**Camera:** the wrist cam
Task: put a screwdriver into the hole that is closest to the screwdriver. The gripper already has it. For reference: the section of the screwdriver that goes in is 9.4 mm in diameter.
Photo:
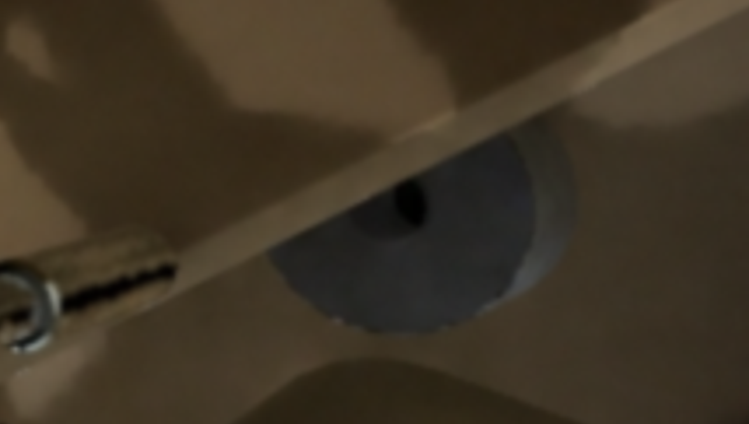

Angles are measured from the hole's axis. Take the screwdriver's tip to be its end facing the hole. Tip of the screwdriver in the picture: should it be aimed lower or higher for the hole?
lower

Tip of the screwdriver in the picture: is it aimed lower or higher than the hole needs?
higher

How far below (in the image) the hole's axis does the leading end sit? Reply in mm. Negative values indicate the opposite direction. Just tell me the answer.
0.7

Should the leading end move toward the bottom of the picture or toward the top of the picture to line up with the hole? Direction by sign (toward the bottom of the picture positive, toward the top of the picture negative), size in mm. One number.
-0.7

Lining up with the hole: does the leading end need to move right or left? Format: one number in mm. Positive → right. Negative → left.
1.3

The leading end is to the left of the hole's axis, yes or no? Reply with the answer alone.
yes

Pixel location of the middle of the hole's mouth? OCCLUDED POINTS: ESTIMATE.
(385, 205)

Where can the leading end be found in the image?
(170, 253)

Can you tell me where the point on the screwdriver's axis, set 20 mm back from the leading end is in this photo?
(110, 273)

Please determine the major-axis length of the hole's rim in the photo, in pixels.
79

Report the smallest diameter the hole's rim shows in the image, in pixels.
72

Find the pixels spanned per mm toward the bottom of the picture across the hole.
5.7

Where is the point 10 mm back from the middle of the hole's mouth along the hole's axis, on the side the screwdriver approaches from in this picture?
(370, 208)

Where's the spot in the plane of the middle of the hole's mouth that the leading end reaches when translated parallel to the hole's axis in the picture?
(377, 209)

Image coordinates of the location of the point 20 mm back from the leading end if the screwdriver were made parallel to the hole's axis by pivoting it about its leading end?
(105, 267)
